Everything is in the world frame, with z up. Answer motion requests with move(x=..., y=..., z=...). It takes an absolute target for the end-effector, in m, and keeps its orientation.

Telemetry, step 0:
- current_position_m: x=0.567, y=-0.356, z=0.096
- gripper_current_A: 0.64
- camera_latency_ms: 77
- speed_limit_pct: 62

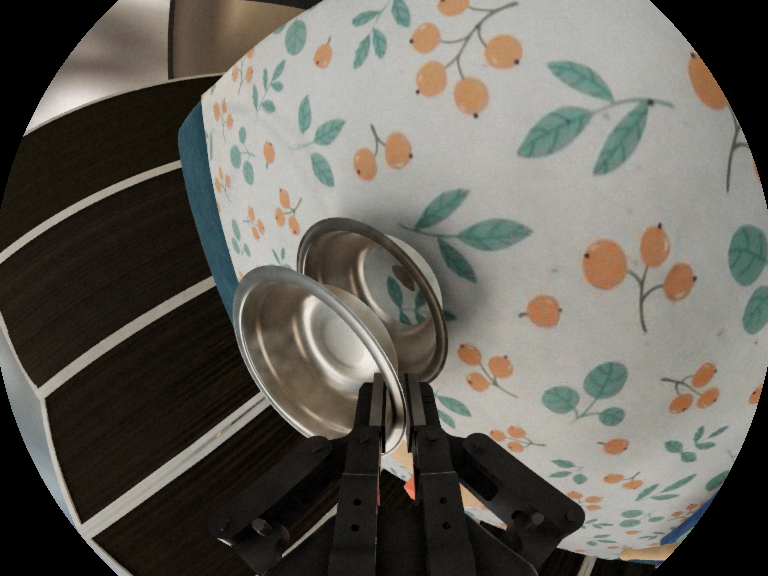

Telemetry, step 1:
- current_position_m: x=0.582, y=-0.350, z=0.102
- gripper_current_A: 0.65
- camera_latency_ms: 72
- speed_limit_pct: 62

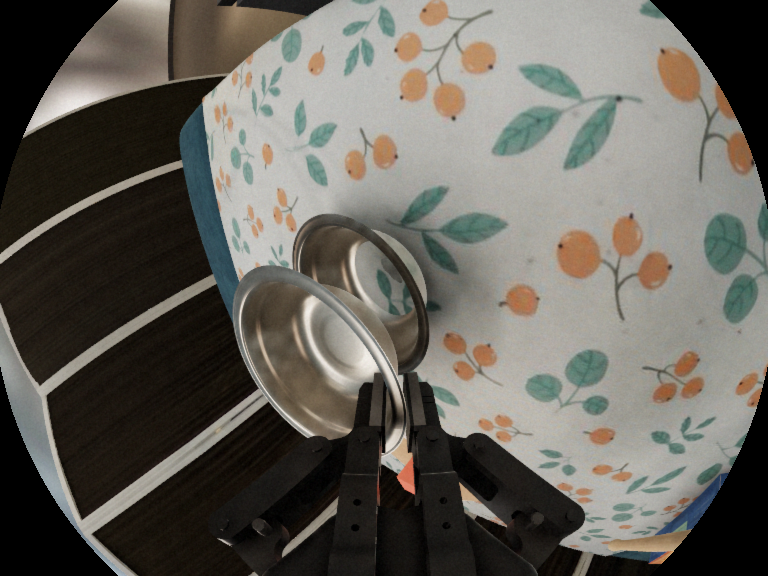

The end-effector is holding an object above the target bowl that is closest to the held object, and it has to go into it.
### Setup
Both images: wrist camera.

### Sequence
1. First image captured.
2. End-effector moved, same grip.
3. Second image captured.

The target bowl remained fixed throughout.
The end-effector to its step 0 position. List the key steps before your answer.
Now at x=0.582, y=-0.350, z=0.102
Move by x=-0.015, y=-0.006, z=-0.006
x: 0.582 - 0.015 = 0.567
y: -0.350 - 0.006 = -0.356
z: 0.102 - 0.006 = 0.096
Final answer: move(x=0.567, y=-0.356, z=0.096)
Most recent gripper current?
0.65 A
